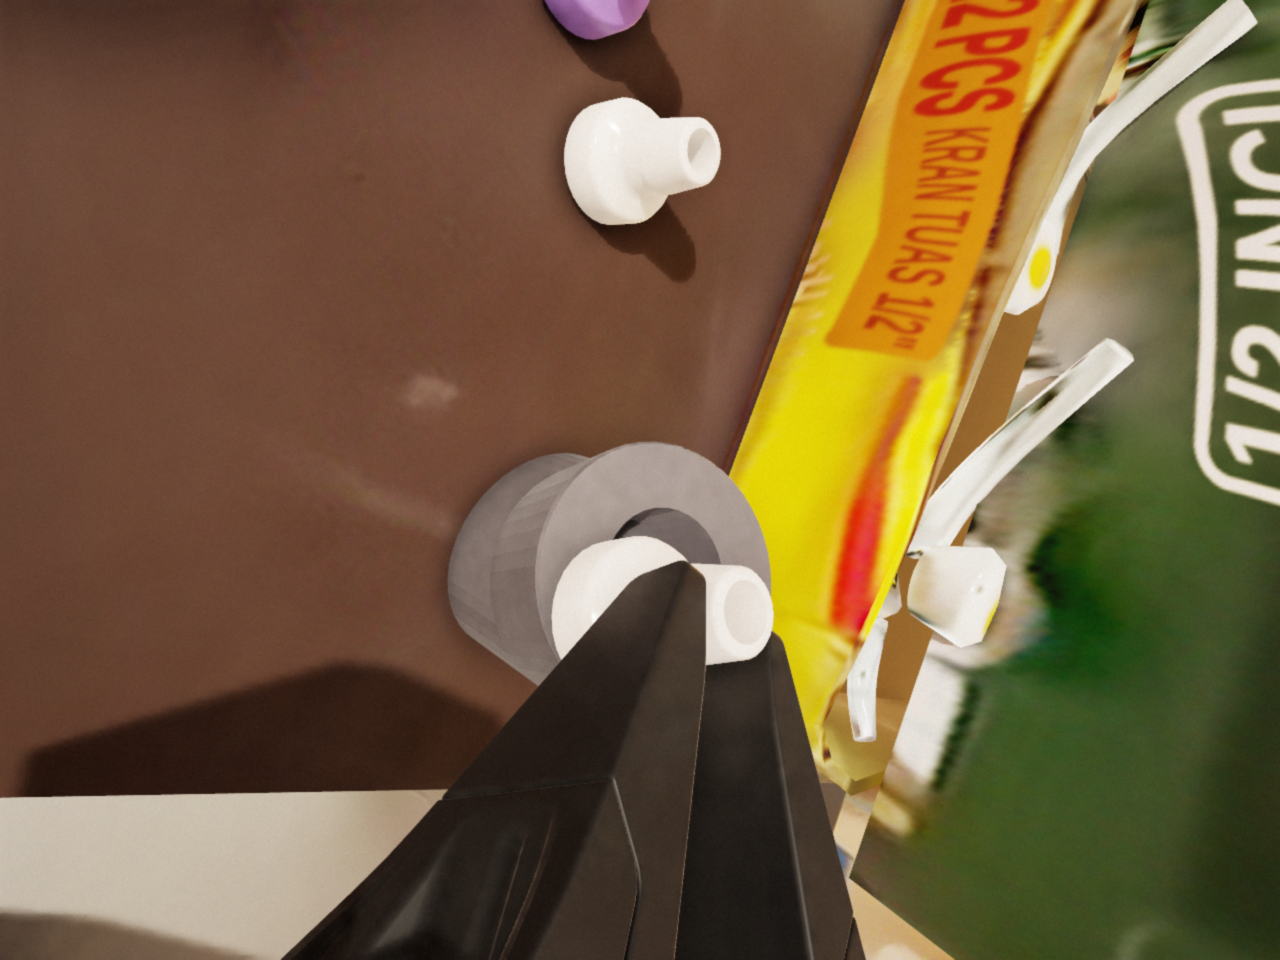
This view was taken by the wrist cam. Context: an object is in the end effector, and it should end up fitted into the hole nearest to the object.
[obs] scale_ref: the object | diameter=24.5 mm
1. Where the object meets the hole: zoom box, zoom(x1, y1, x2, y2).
zoom(330, 330, 870, 870)
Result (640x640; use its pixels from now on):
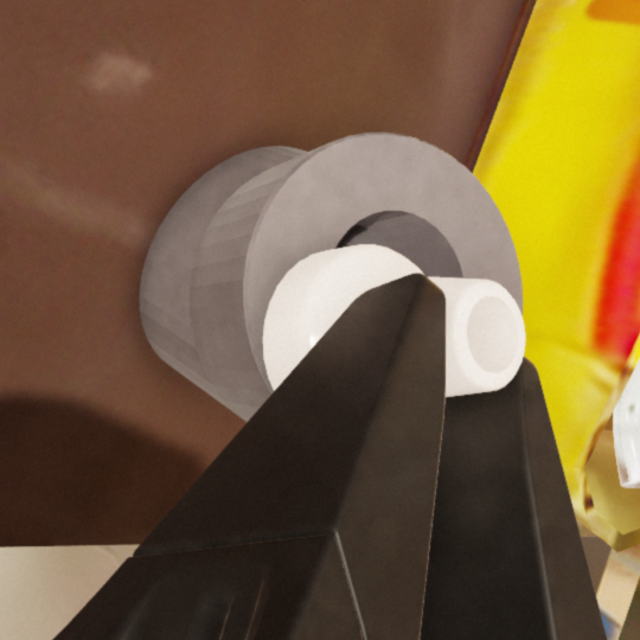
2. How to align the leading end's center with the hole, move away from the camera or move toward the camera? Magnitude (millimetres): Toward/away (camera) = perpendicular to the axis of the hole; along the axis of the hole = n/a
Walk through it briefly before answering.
Leading end at x=336, y=340, hole at x=398, y=292
Gap along the axis ≈ 10.2 mm
Pushed straight in, it lands at x=303, y=340
Its miss has a component of 96.6 px toward the camera
Scale that way ≈ 5.71 px/mm
Offset = 96.6 / 5.71 = 16.9 mm
=> 16.9 mm away
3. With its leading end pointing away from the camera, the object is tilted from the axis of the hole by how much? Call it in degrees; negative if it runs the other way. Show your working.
If it were straight, the object would be seen about 28° from end-on
It's seen about 38° from end-on
Its back end leans 38 - 28 = 10° away from the camera, so its leading end points toward the camera
=> -10
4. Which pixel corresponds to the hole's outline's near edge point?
x=325, y=294
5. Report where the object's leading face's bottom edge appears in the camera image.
x=341, y=434
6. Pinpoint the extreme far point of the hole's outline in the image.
x=465, y=290
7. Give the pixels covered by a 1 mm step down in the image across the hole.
6.4
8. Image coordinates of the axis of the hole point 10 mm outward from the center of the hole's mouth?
x=435, y=289
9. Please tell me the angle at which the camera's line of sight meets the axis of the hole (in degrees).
33
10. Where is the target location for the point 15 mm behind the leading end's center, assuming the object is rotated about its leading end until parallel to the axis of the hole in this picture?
x=395, y=341
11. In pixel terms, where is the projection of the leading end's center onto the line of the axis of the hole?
x=435, y=289
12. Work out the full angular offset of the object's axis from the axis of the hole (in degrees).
10
